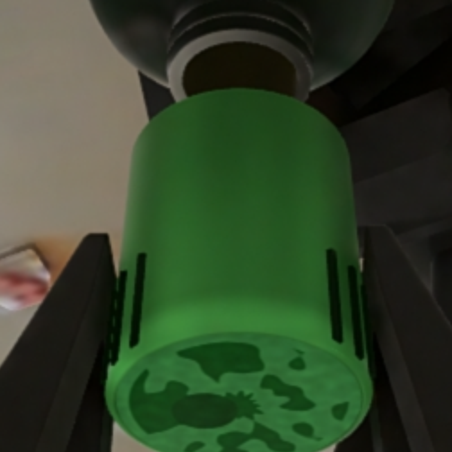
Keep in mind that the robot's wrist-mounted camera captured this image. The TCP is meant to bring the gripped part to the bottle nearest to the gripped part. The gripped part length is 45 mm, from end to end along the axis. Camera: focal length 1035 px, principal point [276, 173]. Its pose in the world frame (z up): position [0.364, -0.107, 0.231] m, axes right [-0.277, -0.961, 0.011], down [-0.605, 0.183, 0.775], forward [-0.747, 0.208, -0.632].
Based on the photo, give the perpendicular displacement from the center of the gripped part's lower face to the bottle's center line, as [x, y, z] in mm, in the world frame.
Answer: [2.0, -0.4, 0.0]
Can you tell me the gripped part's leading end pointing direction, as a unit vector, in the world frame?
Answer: [-0.08, 0.03, -1.00]
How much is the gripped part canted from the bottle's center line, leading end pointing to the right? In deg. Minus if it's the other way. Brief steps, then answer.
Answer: Leading end at [240, 169]
30 mm back along its center line: [239, 315]
If it were straight, that would be at [238, 325]
The difference has a component of 1.3 px to the right
At about 6.77 px/mm, that's 1.3 / 6.77 = 0.2 mm
Its rear end leans asin(0.2 / 30) = 0° that way
Answer: 0
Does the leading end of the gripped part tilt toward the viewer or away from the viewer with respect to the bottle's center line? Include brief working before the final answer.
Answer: If it were straight, the gripped part would be seen about 51° from end-on
It's seen about 46° from end-on
Its rear end leans 51 - 46 = 5° toward the viewer, so its leading end points away from the viewer
Answer: away
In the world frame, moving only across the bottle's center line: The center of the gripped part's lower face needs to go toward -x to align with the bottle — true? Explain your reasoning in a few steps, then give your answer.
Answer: Move to the right ≈ -0.3 mm, along [-0.31, -0.95, 0.00]
Move away from the viewer ≈ -2.0 mm, along [-0.95, 0.31, 0.00]
x: -0.3 × -0.31 + -2.0 × -0.95 = 2.0 mm
Answer: no
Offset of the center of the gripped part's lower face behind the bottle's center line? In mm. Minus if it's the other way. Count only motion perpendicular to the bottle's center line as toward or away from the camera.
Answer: 2.0
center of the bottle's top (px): [240, 86]
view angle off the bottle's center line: 46°
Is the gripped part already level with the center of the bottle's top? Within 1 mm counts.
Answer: no
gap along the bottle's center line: 17.4 mm
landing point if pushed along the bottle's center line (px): [241, 93]
